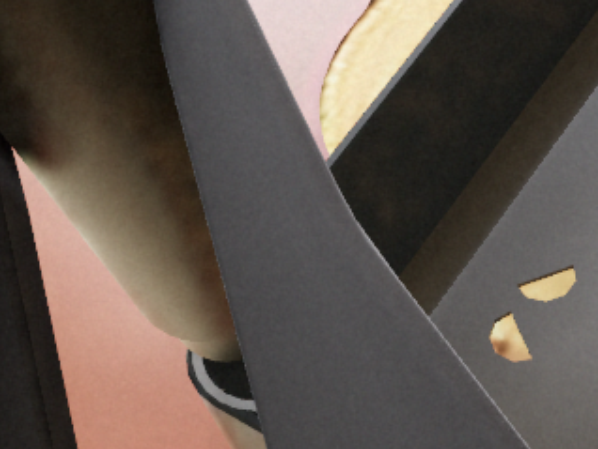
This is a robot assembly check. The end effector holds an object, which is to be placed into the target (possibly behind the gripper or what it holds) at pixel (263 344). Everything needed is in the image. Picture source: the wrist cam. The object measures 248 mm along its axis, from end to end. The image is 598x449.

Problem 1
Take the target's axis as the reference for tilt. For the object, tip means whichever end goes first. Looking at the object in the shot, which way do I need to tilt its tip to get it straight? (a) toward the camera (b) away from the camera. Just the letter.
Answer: a

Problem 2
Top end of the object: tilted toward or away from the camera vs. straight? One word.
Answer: toward

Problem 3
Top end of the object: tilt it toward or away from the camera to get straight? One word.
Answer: away

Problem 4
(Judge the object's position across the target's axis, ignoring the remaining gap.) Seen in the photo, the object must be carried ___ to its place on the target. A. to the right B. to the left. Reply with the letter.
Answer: A

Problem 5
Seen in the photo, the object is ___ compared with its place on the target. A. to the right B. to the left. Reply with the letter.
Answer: B

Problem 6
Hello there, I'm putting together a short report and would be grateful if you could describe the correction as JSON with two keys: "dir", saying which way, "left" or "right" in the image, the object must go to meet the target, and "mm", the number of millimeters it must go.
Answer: {"dir": "right", "mm": 1.9}

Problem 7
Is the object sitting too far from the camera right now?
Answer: Yes

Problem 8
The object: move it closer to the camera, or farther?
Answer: Closer

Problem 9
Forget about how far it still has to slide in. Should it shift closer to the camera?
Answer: Yes
